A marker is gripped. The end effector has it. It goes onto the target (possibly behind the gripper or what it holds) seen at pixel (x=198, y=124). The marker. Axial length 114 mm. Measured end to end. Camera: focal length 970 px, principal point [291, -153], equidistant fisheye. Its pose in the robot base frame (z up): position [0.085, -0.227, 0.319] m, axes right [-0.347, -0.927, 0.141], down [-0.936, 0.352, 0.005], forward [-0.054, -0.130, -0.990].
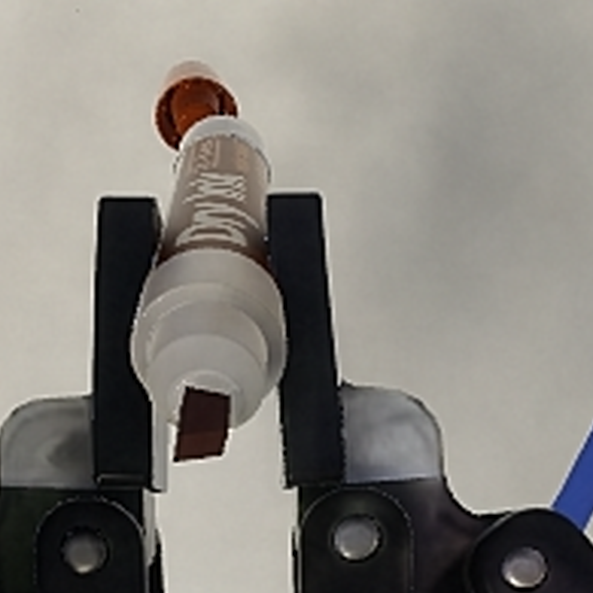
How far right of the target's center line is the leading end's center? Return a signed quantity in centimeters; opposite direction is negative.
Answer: 0.37
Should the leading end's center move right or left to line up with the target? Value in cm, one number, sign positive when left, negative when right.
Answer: 0.37
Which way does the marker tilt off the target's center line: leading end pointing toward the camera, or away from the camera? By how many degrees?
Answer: Away, 6°
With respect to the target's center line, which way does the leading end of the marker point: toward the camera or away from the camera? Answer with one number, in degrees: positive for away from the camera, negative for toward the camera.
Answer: 6
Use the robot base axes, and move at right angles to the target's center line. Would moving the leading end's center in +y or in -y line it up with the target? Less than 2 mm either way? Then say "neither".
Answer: +y
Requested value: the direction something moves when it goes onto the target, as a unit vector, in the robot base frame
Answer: [0.00, 0.00, -1.00]
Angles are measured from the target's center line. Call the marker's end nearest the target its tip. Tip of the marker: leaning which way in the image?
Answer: Right
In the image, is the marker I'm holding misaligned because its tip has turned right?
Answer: Yes
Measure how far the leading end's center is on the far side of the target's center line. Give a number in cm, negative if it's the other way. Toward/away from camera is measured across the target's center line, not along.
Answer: 0.45
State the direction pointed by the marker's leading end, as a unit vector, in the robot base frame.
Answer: [-0.11, -0.05, -0.99]
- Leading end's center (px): [223, 158]
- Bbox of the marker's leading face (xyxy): [178, 115, 267, 200]
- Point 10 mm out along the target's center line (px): [200, 138]
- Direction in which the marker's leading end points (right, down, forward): [-0.05, 0.08, 1.00]
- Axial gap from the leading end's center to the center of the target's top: 1.15 cm
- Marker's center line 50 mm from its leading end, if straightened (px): [247, 261]
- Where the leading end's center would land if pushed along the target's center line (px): [219, 141]
